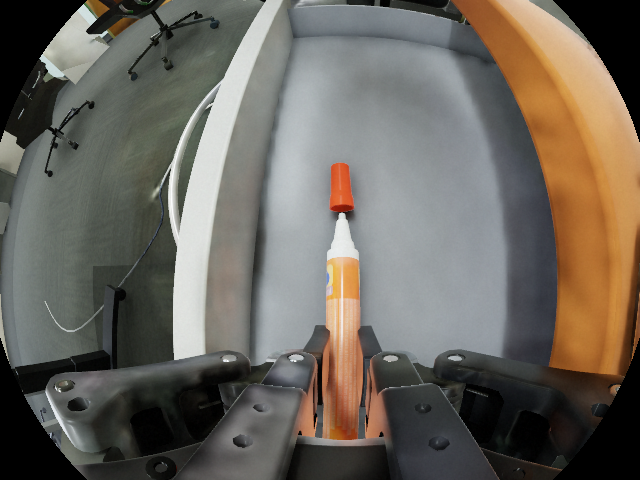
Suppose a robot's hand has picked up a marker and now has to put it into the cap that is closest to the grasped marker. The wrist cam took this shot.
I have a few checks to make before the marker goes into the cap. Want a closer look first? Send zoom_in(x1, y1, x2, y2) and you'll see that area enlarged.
zoom_in(290, 180, 390, 280)
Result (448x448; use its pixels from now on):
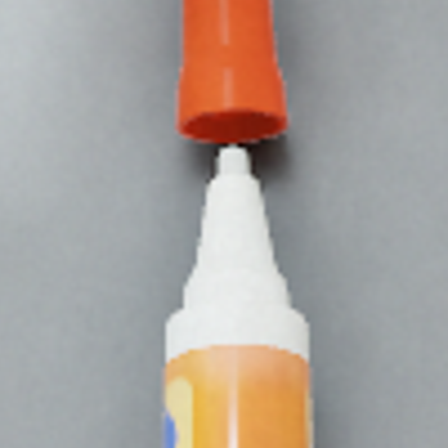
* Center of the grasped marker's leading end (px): (233, 150)
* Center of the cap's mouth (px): (232, 127)
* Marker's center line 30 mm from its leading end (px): (237, 381)
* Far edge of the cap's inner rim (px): (233, 141)
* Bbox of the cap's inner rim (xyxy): [183, 111, 282, 141]
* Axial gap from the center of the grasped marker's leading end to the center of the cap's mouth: 4.4 mm
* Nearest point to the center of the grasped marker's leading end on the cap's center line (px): (234, 160)
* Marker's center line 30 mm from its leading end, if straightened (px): (241, 395)
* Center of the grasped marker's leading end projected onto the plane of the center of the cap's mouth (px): (231, 116)
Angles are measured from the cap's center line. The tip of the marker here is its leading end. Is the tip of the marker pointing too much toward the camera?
No
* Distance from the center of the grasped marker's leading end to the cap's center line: 4.4 mm
